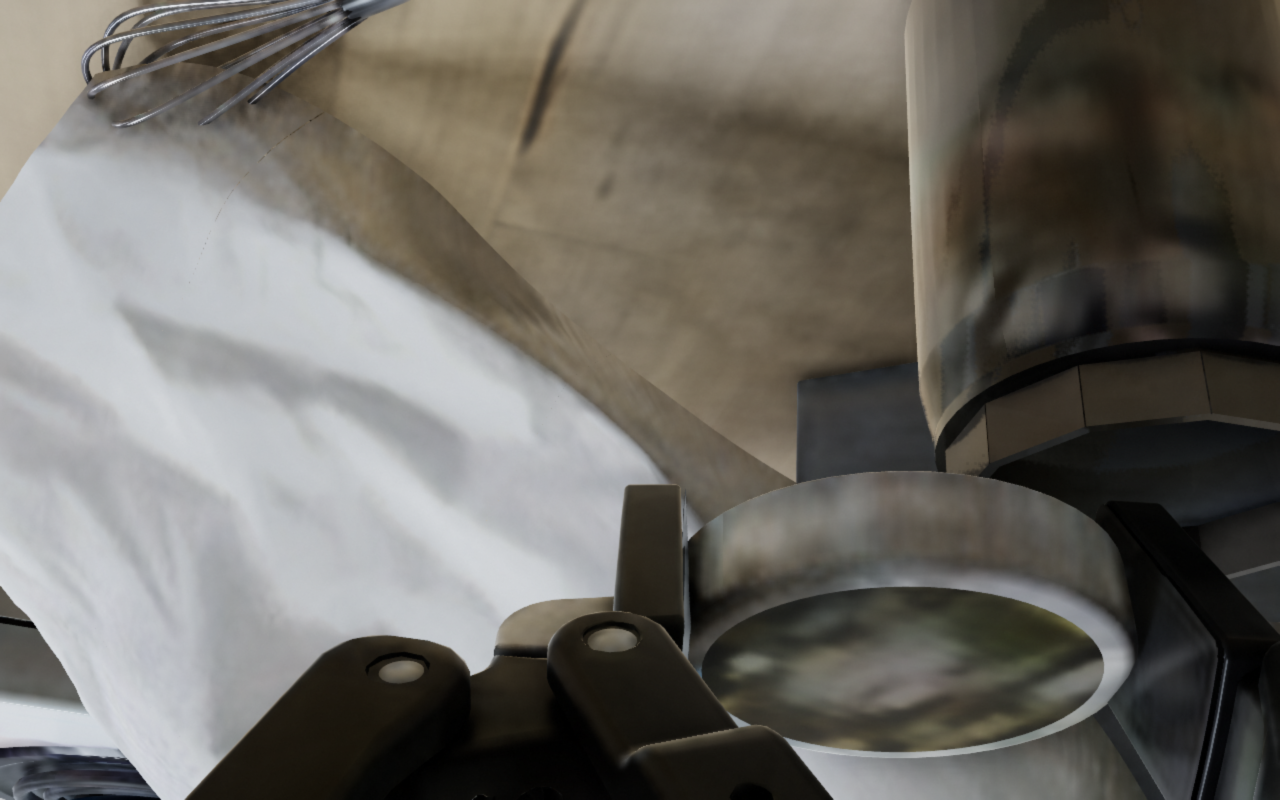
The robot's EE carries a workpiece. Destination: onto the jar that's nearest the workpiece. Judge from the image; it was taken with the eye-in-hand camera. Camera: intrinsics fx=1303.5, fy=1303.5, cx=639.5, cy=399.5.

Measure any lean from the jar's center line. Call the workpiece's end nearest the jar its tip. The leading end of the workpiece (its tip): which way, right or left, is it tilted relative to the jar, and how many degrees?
Left, 2°
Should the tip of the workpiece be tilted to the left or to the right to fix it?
The tip should be tilted to the right.
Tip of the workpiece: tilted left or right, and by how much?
Left by 2°
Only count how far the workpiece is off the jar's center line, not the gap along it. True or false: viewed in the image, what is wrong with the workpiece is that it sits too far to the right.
False
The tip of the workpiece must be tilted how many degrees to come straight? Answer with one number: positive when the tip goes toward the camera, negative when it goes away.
+5°
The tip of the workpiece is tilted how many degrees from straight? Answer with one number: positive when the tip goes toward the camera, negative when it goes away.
-5°
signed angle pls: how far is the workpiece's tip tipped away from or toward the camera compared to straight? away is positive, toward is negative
+5°
